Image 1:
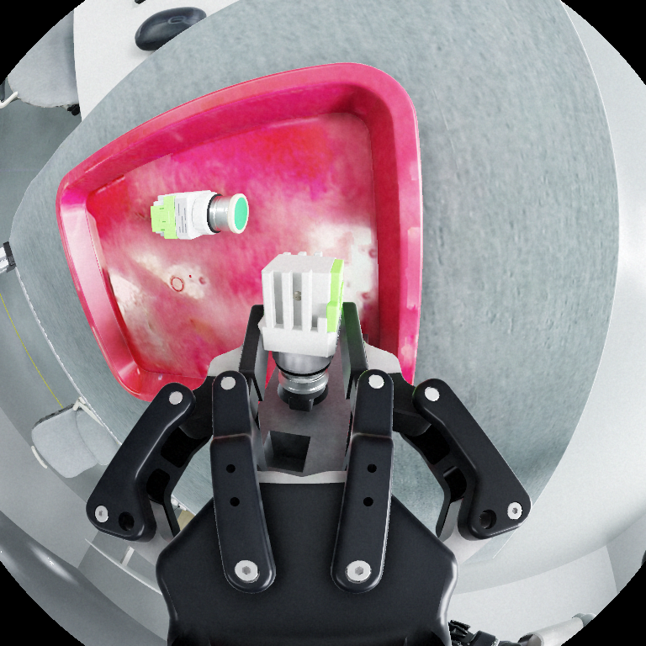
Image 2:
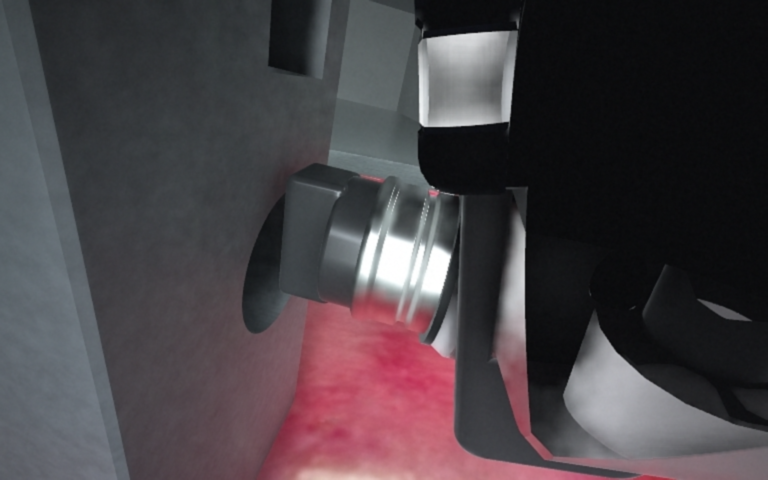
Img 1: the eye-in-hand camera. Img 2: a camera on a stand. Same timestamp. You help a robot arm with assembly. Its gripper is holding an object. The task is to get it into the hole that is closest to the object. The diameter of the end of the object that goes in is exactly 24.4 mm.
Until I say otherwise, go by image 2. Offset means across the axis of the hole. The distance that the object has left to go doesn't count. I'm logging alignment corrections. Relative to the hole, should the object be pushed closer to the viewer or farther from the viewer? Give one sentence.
It should be pushed farther from the viewer.
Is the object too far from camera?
No
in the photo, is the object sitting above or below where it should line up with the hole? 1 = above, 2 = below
1
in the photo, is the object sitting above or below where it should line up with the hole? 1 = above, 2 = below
1
